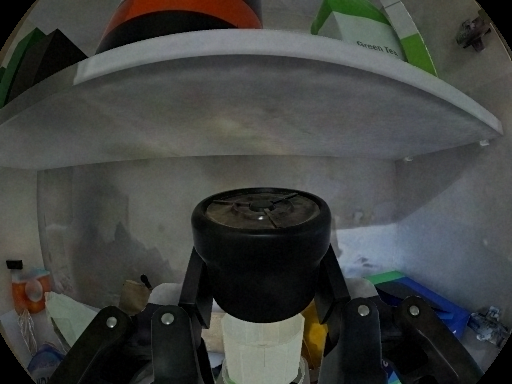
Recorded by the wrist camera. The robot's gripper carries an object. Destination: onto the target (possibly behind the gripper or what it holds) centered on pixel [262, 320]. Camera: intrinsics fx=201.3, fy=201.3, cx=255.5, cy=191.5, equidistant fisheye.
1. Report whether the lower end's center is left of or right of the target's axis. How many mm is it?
0.5 mm right
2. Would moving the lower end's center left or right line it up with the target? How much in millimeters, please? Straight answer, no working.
0.5 mm left
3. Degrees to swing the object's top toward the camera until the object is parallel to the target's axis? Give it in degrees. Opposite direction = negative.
-16
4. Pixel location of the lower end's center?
(263, 283)
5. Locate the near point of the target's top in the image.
(262, 348)
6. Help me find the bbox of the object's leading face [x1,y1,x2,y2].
[211, 256, 315, 324]
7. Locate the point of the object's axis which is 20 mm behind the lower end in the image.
(263, 246)
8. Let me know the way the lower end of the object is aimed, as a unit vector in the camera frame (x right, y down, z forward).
[0.03, 0.96, 0.26]
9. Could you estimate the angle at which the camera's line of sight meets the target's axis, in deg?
54
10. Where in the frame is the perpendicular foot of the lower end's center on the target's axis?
(262, 283)
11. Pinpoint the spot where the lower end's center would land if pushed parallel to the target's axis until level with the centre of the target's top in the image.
(264, 321)
